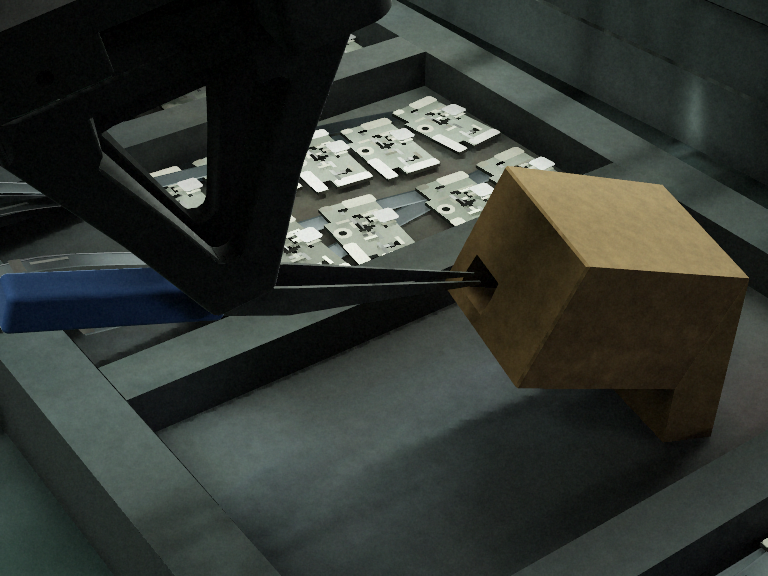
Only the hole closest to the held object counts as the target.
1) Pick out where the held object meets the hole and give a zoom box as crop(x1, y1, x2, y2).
crop(370, 180, 550, 360)
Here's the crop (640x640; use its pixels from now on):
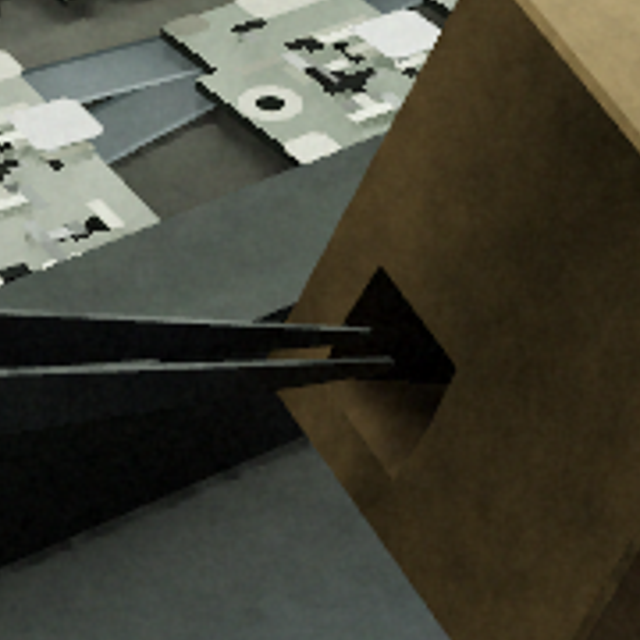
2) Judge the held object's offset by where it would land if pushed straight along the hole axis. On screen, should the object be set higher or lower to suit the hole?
lower
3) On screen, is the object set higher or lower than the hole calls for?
higher
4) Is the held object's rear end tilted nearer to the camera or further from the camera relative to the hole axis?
further
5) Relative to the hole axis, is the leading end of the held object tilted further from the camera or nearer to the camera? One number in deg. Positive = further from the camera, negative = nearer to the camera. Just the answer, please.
-4
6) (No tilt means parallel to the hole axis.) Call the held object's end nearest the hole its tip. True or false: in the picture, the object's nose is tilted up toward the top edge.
True
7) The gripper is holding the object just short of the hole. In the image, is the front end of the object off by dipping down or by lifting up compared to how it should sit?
up
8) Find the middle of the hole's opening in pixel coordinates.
(386, 372)
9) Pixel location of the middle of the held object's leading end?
(380, 350)
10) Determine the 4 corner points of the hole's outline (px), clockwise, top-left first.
(377, 260), (459, 371), (396, 485), (316, 372)
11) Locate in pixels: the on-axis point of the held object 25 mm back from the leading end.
(54, 367)
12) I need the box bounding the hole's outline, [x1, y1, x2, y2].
[316, 260, 459, 485]
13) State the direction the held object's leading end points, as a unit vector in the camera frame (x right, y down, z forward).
[0.86, -0.05, 0.51]
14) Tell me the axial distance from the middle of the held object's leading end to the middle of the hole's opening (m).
0.0011 m
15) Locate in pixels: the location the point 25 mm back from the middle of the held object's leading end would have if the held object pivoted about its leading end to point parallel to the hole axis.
(70, 331)
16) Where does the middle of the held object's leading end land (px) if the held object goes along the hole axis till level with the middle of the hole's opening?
(393, 351)
